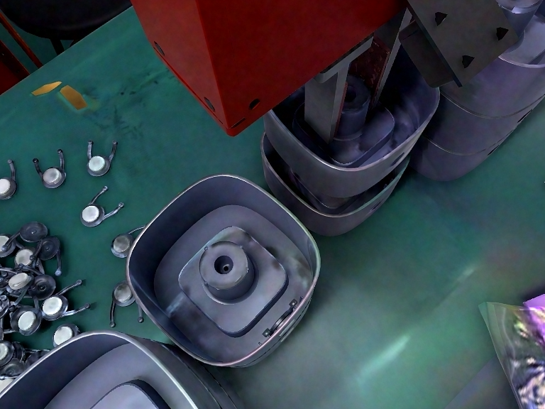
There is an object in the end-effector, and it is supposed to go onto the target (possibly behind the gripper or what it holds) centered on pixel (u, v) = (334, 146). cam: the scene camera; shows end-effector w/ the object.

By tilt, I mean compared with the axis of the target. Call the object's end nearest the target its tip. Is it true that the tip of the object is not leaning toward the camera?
Yes
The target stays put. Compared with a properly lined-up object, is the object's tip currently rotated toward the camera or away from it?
The tip is rotated 2° away from the camera.
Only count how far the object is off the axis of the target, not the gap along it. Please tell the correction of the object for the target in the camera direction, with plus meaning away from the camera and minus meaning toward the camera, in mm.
-9 mm
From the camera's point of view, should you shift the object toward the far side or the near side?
The near side
